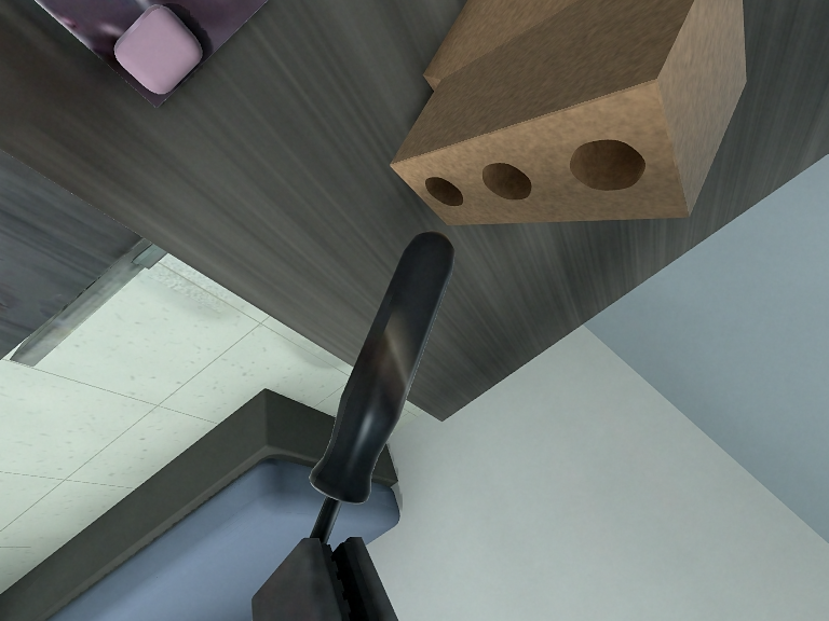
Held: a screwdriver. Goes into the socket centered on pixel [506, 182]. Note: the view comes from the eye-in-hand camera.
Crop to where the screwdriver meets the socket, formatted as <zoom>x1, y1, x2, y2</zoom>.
<zoom>250, 60, 680, 490</zoom>
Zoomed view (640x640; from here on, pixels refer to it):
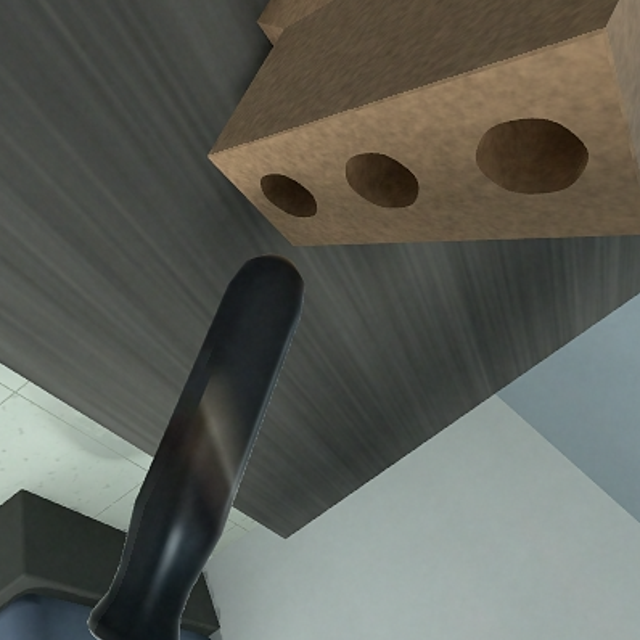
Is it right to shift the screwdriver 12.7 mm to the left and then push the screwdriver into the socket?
No. That move goes the wrong way. Tilt the screwdriver's rear end 7 deg to the left and 9 deg away from the viewer, pivoting on its leading end. Shift the screwdriver 12.7 mm to the right. Then slide it straight in.
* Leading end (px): (279, 262)
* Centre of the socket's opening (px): (381, 182)
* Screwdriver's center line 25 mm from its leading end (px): (244, 351)
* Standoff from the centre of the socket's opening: 31.6 mm
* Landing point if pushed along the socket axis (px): (337, 158)
